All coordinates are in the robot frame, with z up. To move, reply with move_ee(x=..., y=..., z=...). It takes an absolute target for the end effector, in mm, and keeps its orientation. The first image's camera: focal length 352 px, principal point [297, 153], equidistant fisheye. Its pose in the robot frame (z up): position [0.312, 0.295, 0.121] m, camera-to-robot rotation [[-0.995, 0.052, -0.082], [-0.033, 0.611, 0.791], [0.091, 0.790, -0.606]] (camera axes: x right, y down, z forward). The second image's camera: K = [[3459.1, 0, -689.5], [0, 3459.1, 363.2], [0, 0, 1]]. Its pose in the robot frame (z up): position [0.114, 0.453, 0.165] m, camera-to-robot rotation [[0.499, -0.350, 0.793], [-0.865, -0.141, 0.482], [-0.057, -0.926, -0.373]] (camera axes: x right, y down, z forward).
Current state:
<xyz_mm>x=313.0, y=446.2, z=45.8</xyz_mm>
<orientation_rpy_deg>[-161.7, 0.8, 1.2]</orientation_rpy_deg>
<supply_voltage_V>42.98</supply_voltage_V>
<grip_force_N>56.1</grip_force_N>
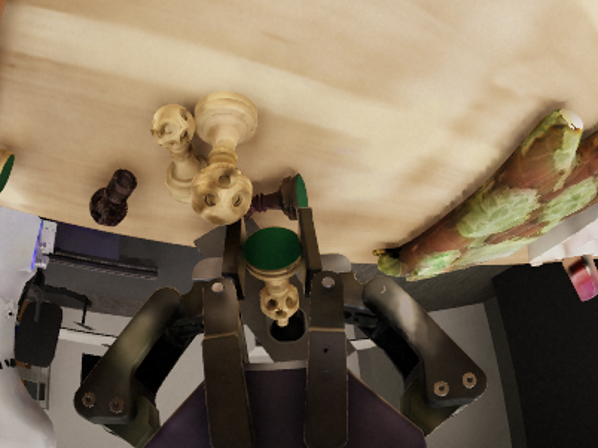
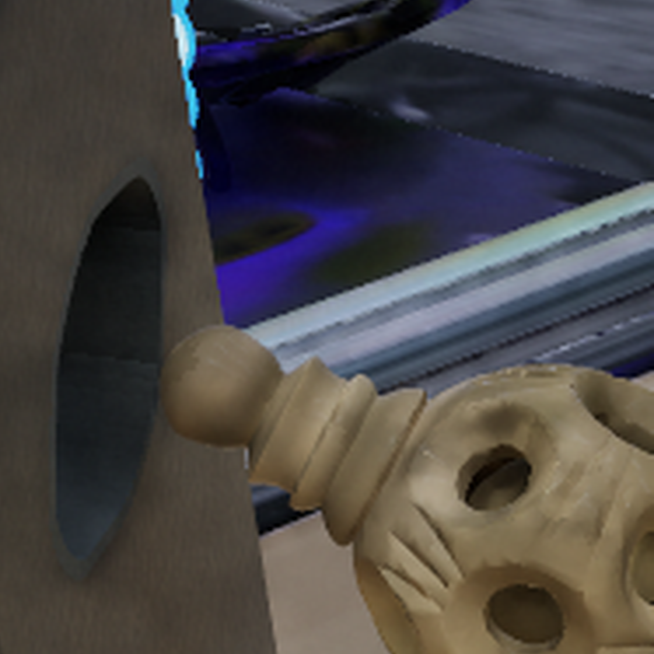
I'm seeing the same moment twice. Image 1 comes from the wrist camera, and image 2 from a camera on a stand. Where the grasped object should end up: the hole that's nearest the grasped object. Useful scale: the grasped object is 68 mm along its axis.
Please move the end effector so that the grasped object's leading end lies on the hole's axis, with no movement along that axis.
move_ee(x=310.4, y=446.1, z=46.0)

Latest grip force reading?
56.1 N

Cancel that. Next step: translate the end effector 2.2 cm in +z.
move_ee(x=313.0, y=446.2, z=67.8)
